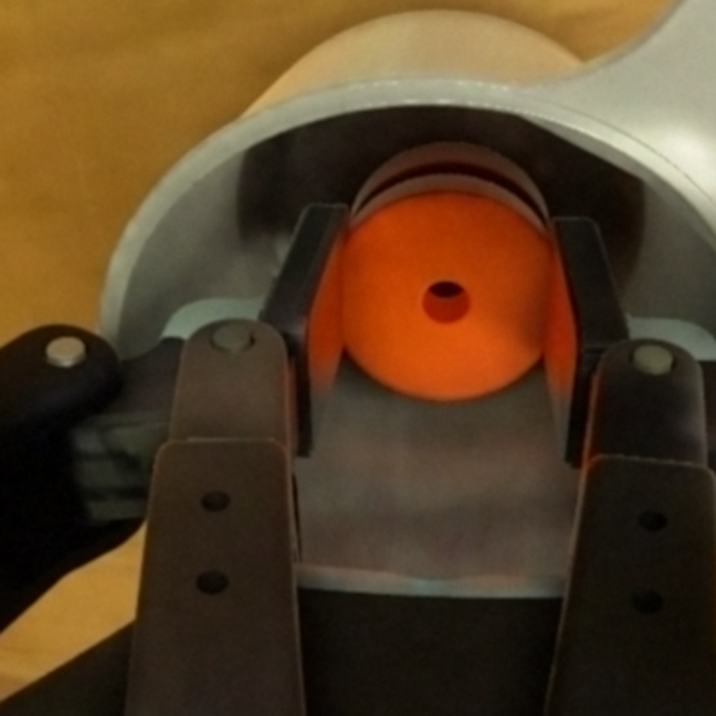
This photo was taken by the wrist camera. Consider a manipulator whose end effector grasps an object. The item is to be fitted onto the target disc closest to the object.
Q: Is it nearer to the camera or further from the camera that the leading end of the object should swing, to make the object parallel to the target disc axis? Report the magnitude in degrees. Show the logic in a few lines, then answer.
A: Leading end at (446, 277)
10 mm back along its center line: (445, 302)
If it were straight, that would be at (445, 309)
The difference has a component of 6.7 px nearer to the camera
At about 5.35 px/mm, that's 6.7 / 5.35 = 1.3 mm
Its rear end leans asin(1.3 / 10) = 7° that way, so its leading end points further from the camera
=> 7° nearer
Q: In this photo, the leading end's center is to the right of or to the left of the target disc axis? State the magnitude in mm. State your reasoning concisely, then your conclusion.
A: Leading end at (446, 277), target disc at (448, 260)
Gap along the axis ≈ 5.7 mm
Pushed straight on, it lands at (446, 260)
Its miss has a component of 2.1 px to the left
Scale that way ≈ 5.81 px/mm
Offset = 2.1 / 5.81 = 0.4 mm
=> 0.4 mm left
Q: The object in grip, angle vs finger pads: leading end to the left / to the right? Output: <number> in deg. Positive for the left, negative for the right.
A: 1
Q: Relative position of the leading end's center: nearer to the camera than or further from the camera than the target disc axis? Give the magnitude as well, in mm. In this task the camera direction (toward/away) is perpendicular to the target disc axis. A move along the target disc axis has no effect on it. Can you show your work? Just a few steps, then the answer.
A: Leading end at (446, 277), target disc at (448, 260)
Gap along the axis ≈ 5.7 mm
Pushed straight on, it lands at (446, 260)
Its miss has a component of 0.2 px nearer to the camera
Scale that way ≈ 5.01 px/mm
Offset = 0.2 / 5.01 = 0.0 mm
=> 0.0 mm
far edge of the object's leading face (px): (444, 373)
